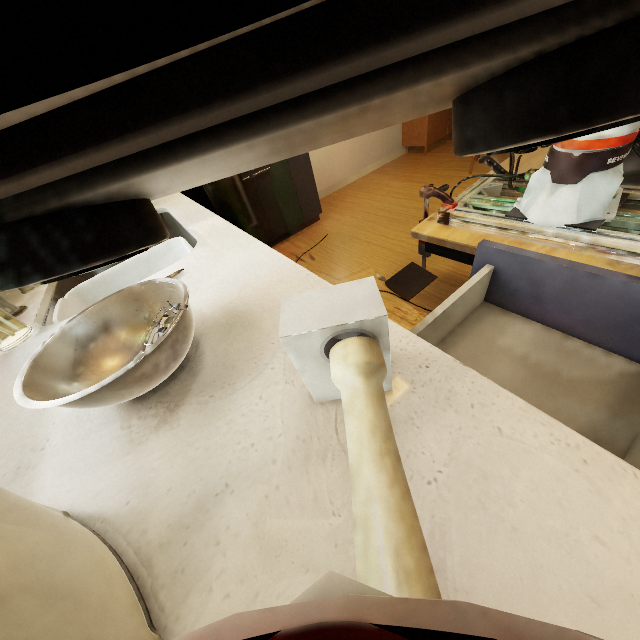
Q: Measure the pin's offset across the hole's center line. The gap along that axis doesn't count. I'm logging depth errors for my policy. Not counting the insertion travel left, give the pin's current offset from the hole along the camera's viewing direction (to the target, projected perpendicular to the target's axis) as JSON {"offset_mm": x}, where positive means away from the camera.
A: {"offset_mm": -2}

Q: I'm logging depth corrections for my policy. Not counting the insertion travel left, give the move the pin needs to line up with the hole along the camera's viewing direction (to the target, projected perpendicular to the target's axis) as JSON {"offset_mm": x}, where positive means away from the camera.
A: {"offset_mm": 2}

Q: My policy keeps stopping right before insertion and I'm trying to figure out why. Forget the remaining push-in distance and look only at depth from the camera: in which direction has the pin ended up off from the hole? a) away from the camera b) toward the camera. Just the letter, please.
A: b

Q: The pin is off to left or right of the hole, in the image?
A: Right

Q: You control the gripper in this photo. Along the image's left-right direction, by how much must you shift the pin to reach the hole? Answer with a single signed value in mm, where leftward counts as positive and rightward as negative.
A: +4 mm

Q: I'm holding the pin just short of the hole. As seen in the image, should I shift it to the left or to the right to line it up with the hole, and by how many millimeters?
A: To the left, 4 mm

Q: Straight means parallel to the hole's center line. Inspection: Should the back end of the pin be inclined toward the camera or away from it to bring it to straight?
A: The back end should be inclined 4° toward the camera.

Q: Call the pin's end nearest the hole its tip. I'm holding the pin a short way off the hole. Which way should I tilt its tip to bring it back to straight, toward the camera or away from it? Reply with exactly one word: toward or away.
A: away
